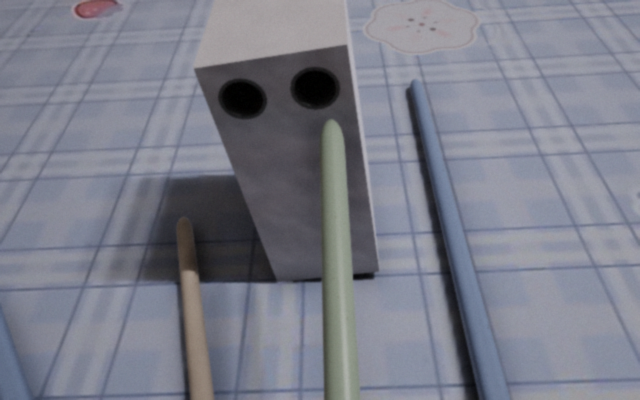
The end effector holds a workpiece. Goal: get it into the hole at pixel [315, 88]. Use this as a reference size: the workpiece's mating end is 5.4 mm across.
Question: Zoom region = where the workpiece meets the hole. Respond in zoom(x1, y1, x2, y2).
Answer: zoom(260, 30, 470, 240)
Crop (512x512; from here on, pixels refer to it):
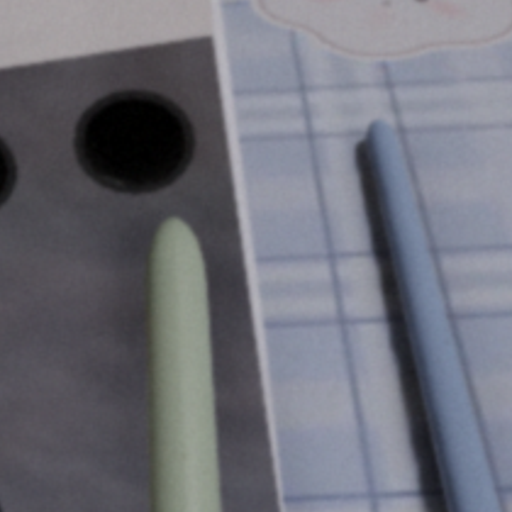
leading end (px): (172,220)
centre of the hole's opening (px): (134,143)
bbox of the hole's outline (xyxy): [83, 98, 185, 186]
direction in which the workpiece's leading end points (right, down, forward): [-0.02, -0.86, 0.51]
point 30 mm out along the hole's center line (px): (133,390)
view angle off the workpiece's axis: 50 degrees
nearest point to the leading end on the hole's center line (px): (134,154)
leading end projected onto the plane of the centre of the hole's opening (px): (172,210)
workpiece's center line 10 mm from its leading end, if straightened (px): (175,293)

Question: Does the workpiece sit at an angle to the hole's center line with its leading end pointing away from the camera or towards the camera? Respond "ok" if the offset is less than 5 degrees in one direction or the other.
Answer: towards

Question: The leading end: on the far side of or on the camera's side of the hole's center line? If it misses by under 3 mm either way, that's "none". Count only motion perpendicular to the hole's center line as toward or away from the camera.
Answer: far side

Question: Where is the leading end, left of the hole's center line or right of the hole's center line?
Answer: right

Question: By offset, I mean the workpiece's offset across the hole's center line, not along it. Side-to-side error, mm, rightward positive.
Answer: 3.2 mm
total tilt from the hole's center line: 14 degrees
